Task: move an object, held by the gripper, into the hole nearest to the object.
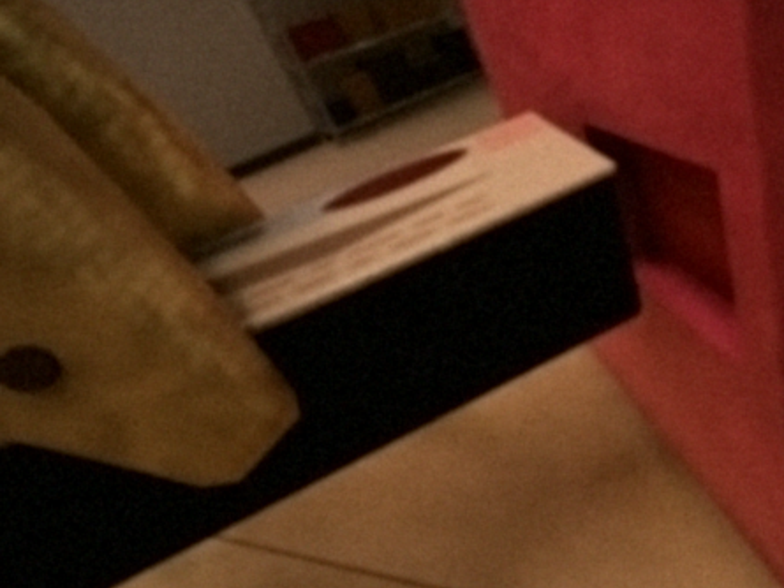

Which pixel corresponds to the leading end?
[586, 205]
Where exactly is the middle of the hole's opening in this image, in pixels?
[656, 234]
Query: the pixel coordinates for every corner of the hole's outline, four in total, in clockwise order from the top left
[582, 122], [716, 170], [746, 370], [622, 269]
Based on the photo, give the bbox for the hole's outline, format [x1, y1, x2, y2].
[582, 122, 746, 370]
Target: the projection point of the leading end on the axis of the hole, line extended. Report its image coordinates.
[627, 247]
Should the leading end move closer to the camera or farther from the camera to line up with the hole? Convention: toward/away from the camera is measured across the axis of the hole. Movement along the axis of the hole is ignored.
Closer
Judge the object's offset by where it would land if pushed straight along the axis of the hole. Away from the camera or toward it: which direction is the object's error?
Away from the camera.
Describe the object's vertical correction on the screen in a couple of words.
Move it down
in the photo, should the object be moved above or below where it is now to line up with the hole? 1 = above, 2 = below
2
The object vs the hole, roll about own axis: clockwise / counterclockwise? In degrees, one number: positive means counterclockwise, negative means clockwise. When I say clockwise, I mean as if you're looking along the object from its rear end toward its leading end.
-4
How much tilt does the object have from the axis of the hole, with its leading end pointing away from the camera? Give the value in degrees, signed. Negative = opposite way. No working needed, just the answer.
-1
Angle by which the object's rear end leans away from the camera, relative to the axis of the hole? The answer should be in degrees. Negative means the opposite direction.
1
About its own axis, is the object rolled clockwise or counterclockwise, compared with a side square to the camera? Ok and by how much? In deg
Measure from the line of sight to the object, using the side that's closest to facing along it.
30 deg clockwise
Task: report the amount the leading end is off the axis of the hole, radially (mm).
19.2
